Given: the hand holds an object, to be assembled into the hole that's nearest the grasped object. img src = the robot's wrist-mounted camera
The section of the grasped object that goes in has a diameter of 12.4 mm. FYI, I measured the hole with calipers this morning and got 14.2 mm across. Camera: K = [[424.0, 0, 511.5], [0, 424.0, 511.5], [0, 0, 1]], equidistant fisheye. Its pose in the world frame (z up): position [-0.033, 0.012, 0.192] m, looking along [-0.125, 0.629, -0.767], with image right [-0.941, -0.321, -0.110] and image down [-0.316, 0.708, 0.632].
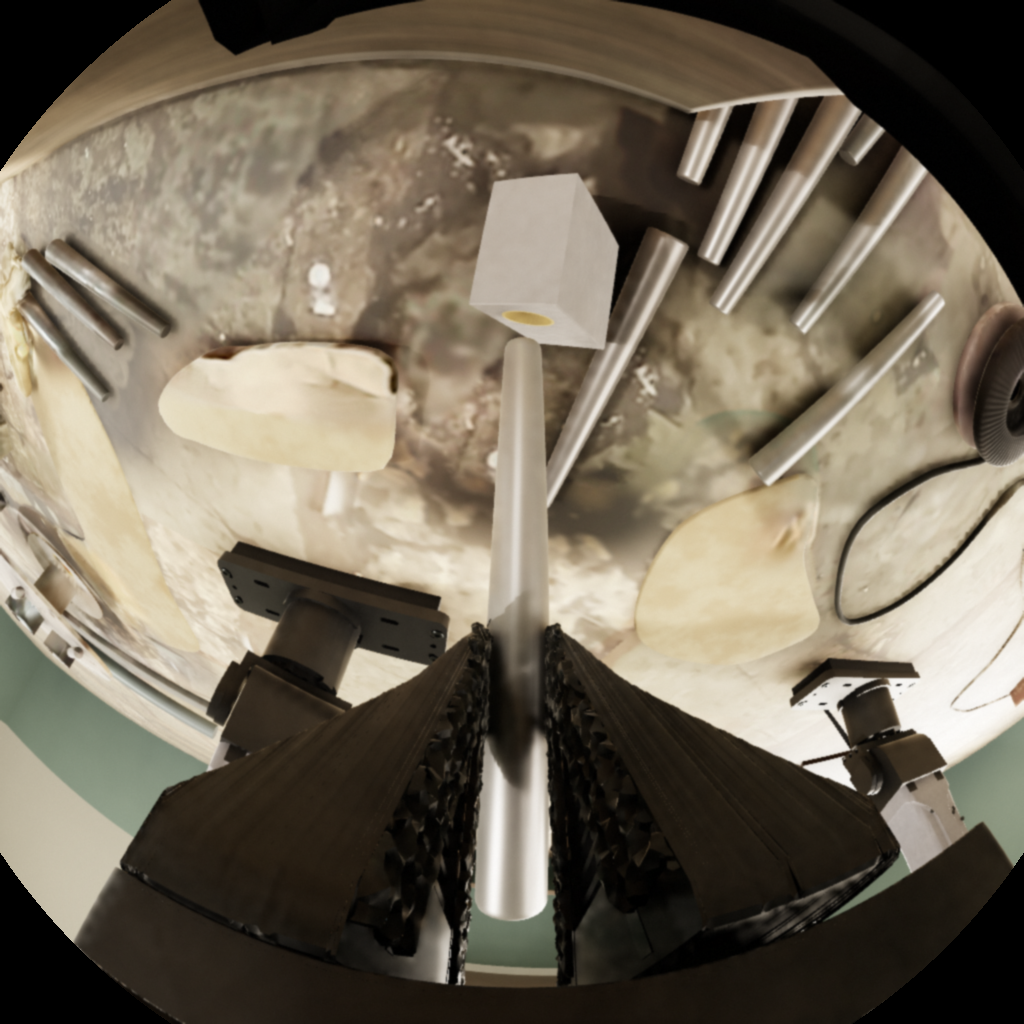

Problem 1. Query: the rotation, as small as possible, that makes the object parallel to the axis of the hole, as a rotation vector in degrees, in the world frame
[-27, -2, -7]
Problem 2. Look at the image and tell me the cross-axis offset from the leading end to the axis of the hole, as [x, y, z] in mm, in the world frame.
[-0.3, 1.6, -3.1]
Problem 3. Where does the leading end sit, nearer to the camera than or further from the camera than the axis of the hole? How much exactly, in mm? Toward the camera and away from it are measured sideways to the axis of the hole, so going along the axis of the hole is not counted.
3.5 mm nearer
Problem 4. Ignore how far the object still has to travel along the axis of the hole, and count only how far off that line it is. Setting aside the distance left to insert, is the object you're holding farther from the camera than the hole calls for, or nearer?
Nearer
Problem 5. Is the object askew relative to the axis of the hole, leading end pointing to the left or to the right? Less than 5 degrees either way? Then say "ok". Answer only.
left
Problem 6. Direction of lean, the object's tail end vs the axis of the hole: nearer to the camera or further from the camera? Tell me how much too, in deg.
27 degrees nearer
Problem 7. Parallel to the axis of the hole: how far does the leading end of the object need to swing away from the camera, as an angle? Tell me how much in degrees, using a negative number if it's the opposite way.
-27
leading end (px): [523, 346]
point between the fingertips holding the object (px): [517, 652]
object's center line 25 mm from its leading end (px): [522, 422]
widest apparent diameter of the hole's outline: 48 px
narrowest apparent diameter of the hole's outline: 11 px
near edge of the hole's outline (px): [529, 312]
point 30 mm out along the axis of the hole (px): [511, 415]
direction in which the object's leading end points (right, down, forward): [0.02, -0.97, 0.26]
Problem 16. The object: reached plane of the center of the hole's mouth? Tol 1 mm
no
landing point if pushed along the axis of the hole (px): [528, 315]
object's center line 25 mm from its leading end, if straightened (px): [509, 430]
